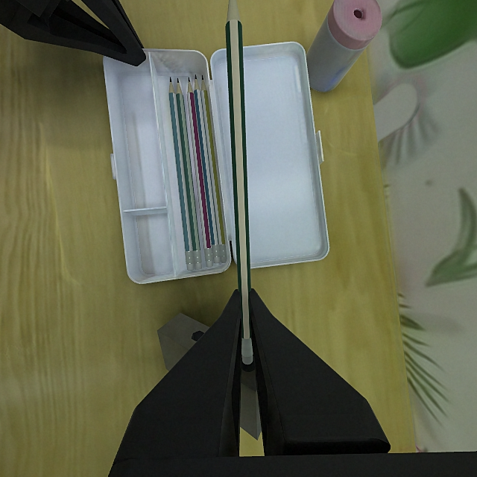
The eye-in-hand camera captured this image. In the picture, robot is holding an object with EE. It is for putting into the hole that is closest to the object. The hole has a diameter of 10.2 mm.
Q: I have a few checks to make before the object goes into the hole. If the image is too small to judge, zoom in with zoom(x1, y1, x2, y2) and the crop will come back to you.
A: zoom(200, 300, 300, 400)
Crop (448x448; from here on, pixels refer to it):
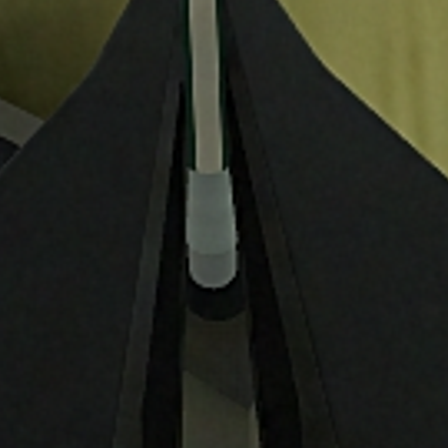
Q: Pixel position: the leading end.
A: (213, 271)
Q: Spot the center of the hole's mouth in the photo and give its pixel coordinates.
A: (216, 284)
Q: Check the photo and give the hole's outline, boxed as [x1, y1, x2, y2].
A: [179, 250, 253, 321]
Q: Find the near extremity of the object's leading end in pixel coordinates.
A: (214, 291)
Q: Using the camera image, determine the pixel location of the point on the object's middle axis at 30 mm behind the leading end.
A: (205, 76)
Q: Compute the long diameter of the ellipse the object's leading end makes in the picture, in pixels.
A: 47 px
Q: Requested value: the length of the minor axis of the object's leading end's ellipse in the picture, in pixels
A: 40 px
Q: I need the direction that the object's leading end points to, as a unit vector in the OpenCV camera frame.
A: [0.04, 0.98, 0.19]
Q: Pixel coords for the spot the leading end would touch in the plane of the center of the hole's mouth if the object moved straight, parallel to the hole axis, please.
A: (213, 284)
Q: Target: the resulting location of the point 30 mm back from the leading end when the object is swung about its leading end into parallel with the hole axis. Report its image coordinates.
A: (203, 94)
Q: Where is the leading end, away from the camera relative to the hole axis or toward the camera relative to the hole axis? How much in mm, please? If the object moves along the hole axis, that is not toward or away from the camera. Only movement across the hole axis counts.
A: away, 0.1 mm
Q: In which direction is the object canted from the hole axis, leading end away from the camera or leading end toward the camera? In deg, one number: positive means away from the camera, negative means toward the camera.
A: -7
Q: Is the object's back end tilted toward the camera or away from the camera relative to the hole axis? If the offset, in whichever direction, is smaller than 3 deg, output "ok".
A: away
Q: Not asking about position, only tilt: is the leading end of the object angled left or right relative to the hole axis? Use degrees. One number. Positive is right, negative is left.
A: -1
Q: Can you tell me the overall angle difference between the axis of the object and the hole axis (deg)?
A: 7 deg
